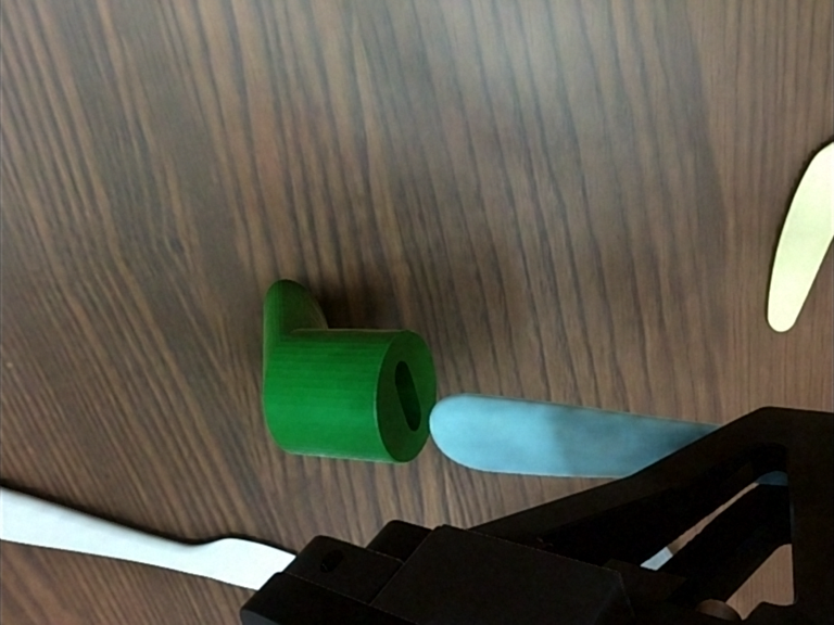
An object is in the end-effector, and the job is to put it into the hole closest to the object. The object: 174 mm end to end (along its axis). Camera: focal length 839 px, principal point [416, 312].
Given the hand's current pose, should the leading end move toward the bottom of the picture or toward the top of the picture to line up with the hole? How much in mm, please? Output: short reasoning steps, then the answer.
Leading end at [434, 428], hole at [408, 396]
Gap along the axis ≈ 20.5 mm
Pushed straight in, it lands at [363, 423]
Its miss has a component of 29.6 px toward the bottom of the picture
Scale that way ≈ 3.64 px/mm
Offset = 29.6 / 3.64 = 8.1 mm
So: up, 8.1 mm
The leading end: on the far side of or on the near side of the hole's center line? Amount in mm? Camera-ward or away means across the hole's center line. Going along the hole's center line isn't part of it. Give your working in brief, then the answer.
Leading end at [434, 428], hole at [408, 396]
Gap along the axis ≈ 20.5 mm
Pushed straight in, it lands at [363, 423]
Its miss has a component of 42.6 px to the near side
Scale that way ≈ 1.73 px/mm
Offset = 42.6 / 1.73 = 24.6 mm
So: near side, 24.6 mm
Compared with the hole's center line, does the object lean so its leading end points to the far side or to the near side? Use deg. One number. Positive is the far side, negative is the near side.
8
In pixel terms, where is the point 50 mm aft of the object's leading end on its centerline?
[625, 446]
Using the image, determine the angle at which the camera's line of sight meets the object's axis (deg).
57 degrees
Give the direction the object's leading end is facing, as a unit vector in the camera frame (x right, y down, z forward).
[-0.82, 0.00, 0.57]
